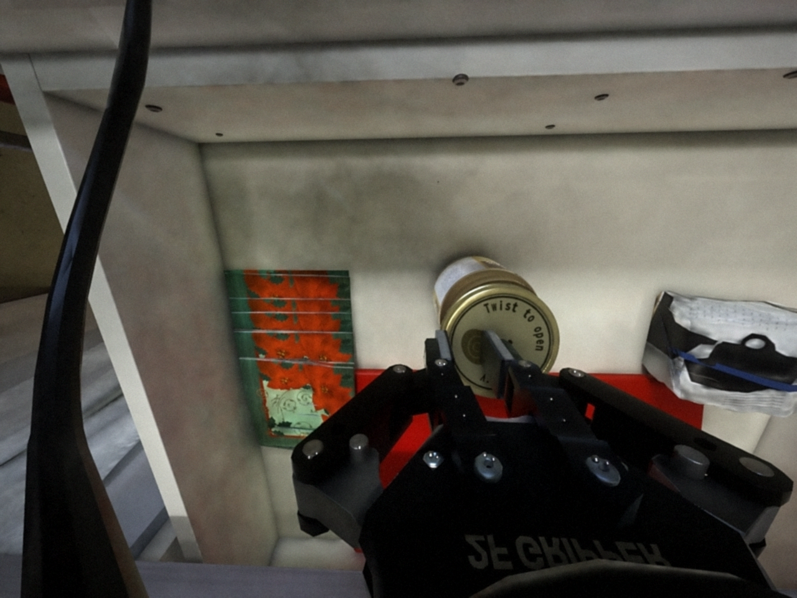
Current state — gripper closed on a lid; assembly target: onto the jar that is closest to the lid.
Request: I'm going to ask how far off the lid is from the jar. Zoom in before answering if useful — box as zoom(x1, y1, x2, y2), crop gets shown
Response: zoom(420, 240, 620, 440)
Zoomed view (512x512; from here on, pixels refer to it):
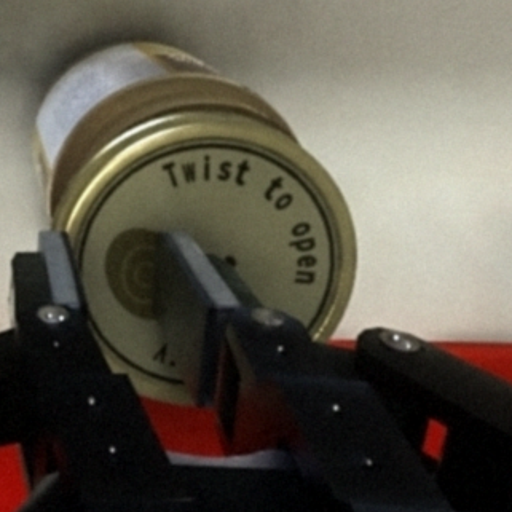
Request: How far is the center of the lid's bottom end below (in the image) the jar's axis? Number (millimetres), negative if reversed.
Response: 3.0
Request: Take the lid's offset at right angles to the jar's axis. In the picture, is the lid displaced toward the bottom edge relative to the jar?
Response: Yes
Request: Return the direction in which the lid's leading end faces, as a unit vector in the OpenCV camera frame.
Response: [0.03, -0.17, 0.99]
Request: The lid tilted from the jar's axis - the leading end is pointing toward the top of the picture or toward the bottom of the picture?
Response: Down
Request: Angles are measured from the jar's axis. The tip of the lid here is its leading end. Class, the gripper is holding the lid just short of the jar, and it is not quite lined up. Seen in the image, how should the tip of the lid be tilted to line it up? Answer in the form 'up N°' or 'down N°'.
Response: up 7.9°
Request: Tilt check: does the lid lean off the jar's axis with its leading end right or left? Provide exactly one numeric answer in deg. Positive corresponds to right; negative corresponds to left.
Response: -0.5
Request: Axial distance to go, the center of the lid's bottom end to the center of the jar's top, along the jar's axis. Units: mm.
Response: 13.5 mm
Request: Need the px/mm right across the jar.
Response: 3.8
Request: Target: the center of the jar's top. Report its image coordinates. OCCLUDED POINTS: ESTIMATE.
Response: (194, 224)
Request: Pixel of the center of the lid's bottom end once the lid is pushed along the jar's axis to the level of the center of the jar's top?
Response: (178, 234)
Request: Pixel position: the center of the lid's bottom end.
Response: (193, 256)
